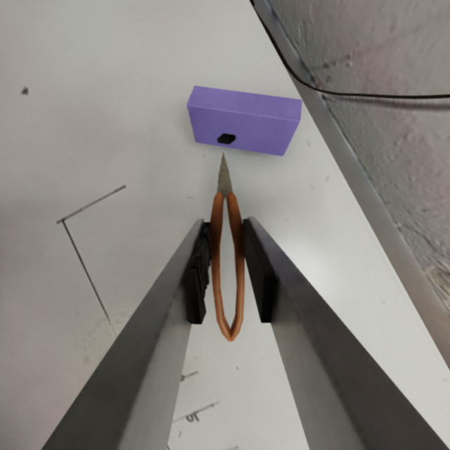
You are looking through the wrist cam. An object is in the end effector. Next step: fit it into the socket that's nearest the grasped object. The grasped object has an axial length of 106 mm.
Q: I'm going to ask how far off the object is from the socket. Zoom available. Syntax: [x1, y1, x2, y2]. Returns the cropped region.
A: [160, 100, 260, 200]
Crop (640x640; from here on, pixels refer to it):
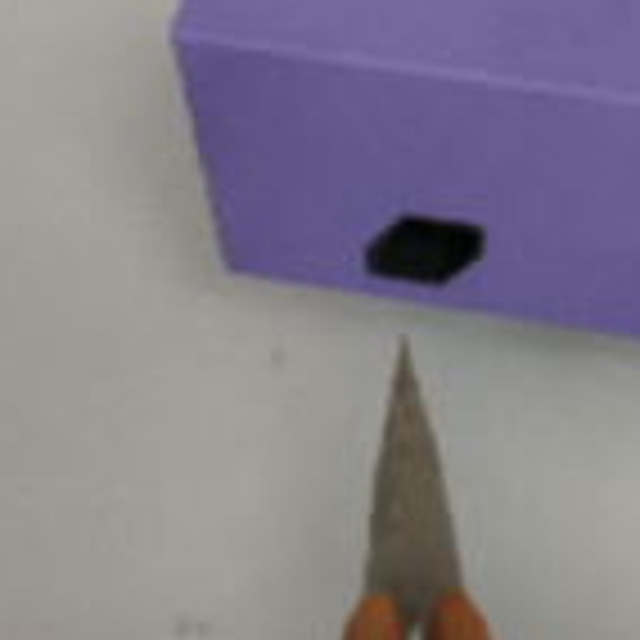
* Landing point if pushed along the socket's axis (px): (429, 239)
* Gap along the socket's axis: 0.0125 m
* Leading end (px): (402, 337)
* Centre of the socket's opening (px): (423, 251)

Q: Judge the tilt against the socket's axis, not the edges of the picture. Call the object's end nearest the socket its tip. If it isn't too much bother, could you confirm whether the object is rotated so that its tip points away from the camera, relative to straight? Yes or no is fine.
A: No

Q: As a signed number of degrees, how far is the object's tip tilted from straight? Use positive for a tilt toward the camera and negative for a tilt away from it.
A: +8°
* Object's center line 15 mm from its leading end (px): (409, 484)
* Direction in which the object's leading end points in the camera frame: [-0.04, -0.99, 0.12]
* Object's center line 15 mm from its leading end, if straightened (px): (367, 465)
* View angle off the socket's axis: 44°
